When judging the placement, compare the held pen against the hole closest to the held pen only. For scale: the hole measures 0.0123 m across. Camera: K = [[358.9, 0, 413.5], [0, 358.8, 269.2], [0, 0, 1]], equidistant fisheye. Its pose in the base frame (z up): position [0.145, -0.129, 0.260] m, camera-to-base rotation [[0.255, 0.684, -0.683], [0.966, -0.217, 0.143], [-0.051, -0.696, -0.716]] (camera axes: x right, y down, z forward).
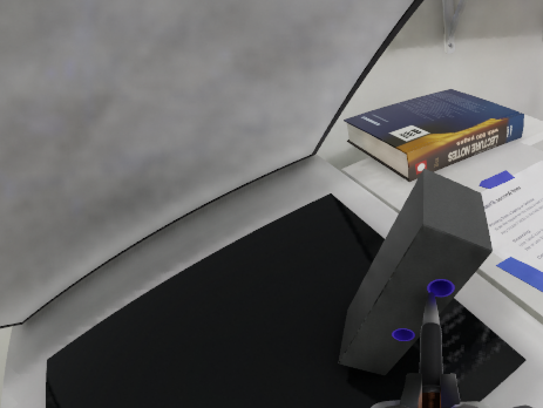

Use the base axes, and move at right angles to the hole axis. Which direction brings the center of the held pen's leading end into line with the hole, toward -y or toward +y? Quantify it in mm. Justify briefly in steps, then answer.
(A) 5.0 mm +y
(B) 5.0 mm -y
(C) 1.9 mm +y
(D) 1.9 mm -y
Move to the right ≈ 5.2 mm, along [0.28, 0.96, 0.01]
Move further from the camera ≈ -1.8 mm, along [0.00, 0.01, -1.00]
y: 5.2 × 0.96 + -1.8 × 0.01 = 5.0 mm
Answer: A
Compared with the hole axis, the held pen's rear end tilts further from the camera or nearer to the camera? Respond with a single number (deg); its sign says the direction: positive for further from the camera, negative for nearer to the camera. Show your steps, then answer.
Leading end at [431, 293]
50 mm back along its center line: [431, 386]
If it were straight, that would be at [431, 379]
The difference has a component of 8.5 px further from the camera
At about 0.95 px/mm, that's 8.5 / 0.95 = 8.9 mm
Its rear end leans asin(8.9 / 50) = 10° that way, so its leading end points nearer to the camera
Answer: 10
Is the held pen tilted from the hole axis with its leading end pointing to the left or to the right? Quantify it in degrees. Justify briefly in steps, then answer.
Leading end at [431, 293]
50 mm back along its center line: [431, 386]
If it were straight, that would be at [431, 379]
The difference has a component of 0.4 px to the left
At about 2.2 px/mm, that's 0.4 / 2.2 = 0.2 mm
Its rear end leans asin(0.2 / 50) = 0° that way
Answer: 0°
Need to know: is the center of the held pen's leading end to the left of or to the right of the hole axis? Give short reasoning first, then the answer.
Leading end at [431, 293], hole at [440, 288]
Gap along the axis ≈ 2.3 mm
Pushed straight in, it lands at [431, 290]
Its miss has a component of 9.9 px to the left
Scale that way ≈ 1.89 px/mm
Offset = 9.9 / 1.89 = 5.2 mm
Answer: Left
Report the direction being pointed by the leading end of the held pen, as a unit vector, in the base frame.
[-0.94, 0.28, 0.18]
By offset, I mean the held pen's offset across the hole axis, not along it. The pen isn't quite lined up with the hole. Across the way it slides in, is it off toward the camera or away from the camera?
away
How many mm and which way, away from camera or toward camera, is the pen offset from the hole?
1.8 mm away from the camera.
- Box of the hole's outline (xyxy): [429, 280, 452, 295]
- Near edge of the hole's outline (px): [440, 280]
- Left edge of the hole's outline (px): [429, 288]
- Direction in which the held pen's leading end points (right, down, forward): [0.02, -0.83, 0.56]
